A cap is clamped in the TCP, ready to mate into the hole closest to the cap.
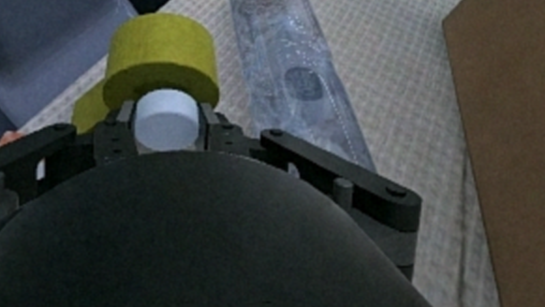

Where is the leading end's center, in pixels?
(166, 109)
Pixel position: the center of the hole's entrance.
(161, 99)
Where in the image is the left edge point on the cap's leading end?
(135, 109)
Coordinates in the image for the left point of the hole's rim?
(130, 98)
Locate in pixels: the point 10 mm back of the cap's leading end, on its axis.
(166, 124)
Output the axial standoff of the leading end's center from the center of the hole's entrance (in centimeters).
0.74 cm
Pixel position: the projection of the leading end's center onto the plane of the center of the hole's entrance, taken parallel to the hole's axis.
(166, 97)
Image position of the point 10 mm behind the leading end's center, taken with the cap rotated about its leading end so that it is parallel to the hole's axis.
(166, 126)
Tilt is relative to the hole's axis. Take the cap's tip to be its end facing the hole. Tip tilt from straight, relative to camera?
9° away from the camera.
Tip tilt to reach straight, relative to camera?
9° toward the camera.
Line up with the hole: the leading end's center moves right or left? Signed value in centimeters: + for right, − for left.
-0.30
